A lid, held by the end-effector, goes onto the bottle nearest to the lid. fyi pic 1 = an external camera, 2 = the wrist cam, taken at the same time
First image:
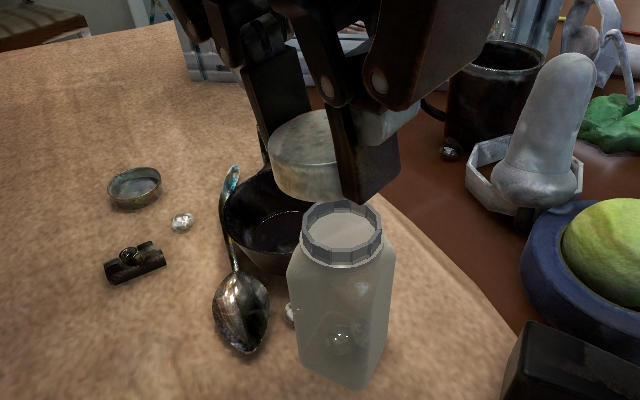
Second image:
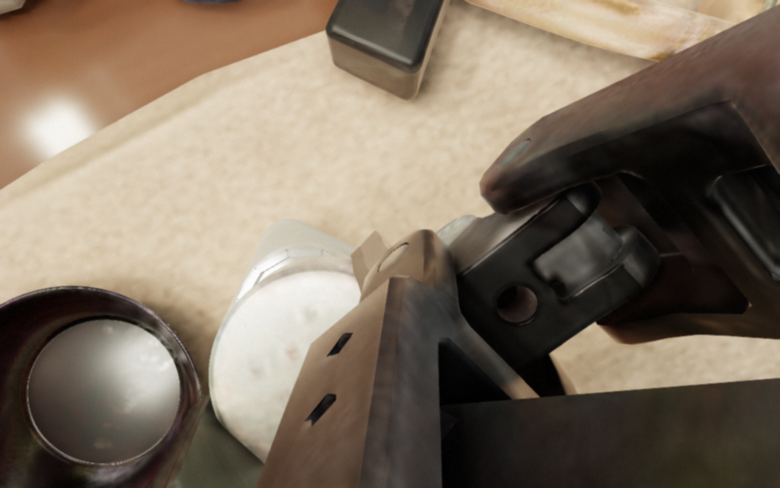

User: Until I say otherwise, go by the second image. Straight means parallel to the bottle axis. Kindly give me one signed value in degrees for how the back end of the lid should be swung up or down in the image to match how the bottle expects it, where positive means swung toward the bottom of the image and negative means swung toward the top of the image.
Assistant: -5°
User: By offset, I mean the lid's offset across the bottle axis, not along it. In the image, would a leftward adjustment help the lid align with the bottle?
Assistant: Yes
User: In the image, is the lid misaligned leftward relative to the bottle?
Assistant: No
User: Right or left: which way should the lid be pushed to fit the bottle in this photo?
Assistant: It should be pushed to the left.
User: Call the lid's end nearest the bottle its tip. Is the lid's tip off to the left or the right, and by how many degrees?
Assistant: The right, 2°
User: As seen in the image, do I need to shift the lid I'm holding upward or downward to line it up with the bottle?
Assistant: upward
